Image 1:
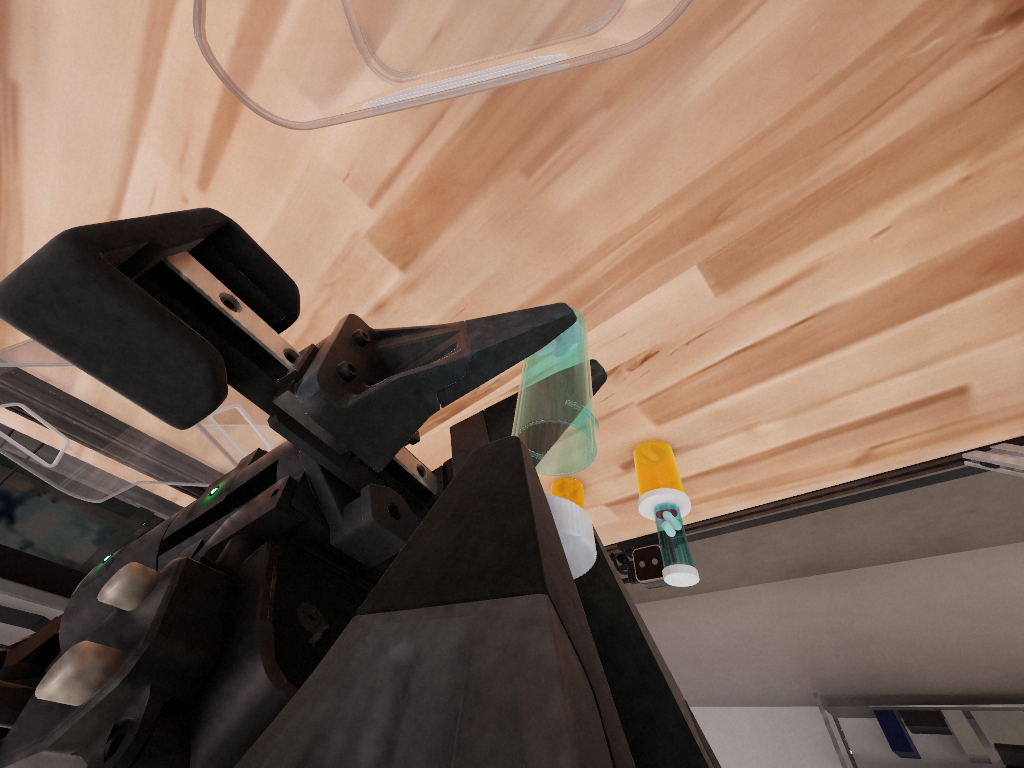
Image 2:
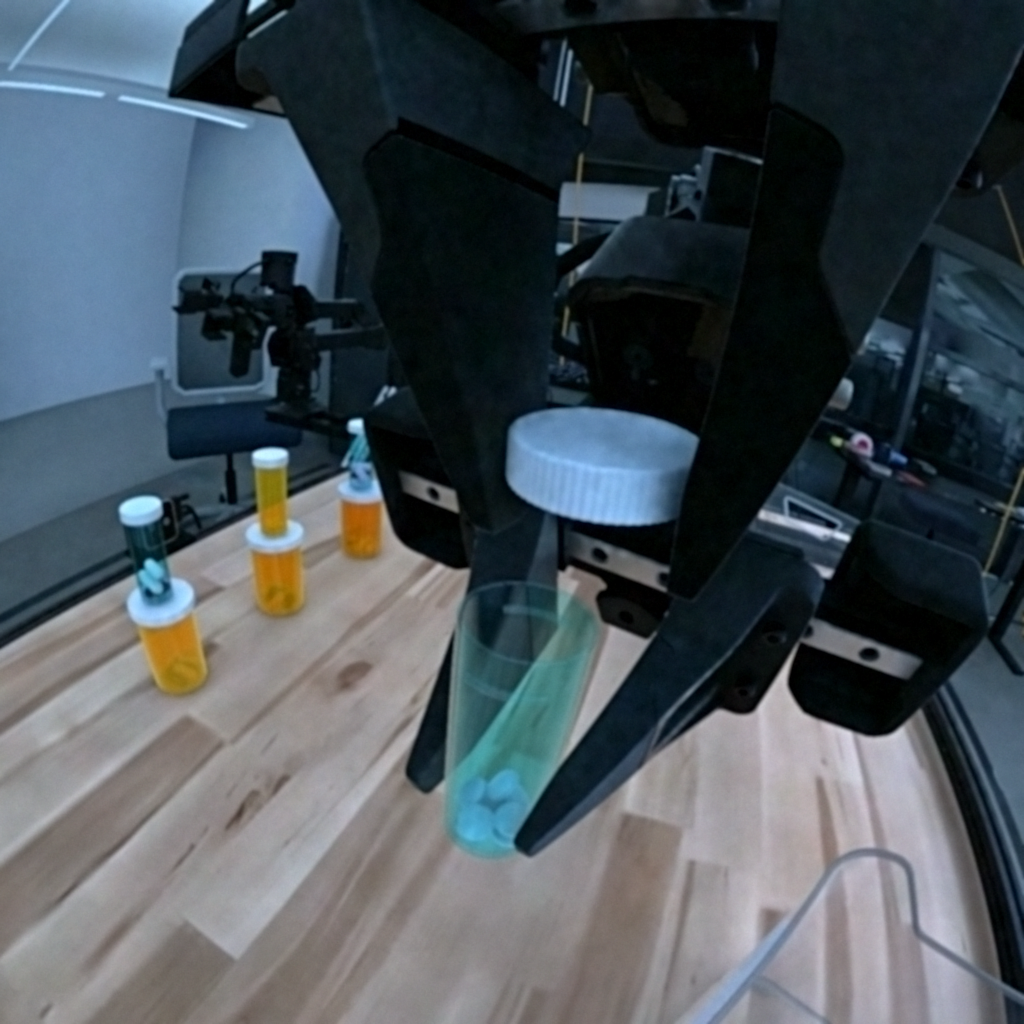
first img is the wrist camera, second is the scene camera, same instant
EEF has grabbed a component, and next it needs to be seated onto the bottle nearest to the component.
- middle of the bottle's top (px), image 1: (552, 450)
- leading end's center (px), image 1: (526, 528)
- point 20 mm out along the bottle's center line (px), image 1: (549, 521)
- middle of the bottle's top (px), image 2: (529, 617)
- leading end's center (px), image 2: (603, 480)
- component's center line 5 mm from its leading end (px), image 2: (608, 445)
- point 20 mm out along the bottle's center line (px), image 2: (550, 500)
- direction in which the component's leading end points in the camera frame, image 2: [-0.04, 0.89, 0.45]
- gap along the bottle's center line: 24.8 mm
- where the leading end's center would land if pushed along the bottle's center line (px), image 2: (569, 629)
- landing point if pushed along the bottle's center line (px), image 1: (535, 436)
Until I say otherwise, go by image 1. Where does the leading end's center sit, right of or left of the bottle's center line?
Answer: left
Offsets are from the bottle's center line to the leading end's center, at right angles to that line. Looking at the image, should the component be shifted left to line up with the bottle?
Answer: No
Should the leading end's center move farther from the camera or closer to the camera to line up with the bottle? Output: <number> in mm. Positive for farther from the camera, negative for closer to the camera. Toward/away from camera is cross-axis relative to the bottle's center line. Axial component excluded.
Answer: 4.8
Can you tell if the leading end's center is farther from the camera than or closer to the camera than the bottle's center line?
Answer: closer
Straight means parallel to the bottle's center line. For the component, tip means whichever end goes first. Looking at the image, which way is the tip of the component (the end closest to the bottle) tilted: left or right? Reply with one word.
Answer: left
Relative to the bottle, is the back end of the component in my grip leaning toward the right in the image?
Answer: Yes
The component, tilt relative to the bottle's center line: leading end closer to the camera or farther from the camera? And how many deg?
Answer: 0 degrees
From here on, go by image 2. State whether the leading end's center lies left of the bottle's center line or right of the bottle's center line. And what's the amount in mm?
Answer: 6.6 mm right
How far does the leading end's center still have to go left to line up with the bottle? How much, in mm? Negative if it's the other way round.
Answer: 6.6
